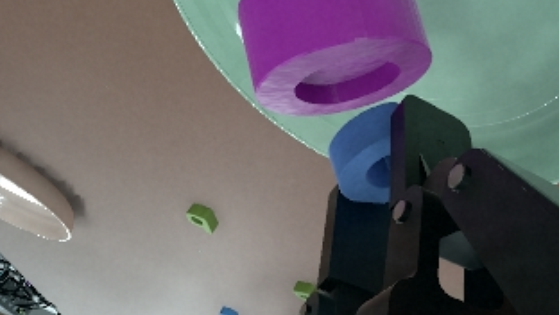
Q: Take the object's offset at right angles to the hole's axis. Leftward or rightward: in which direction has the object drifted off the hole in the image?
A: Rightward
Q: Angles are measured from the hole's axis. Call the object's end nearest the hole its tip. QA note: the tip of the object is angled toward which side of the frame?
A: Left
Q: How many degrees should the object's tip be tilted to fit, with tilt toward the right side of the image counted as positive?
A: 6°
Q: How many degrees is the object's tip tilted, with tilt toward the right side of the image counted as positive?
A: -6°
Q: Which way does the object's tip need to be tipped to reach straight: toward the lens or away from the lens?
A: Toward the lens, by 23°.
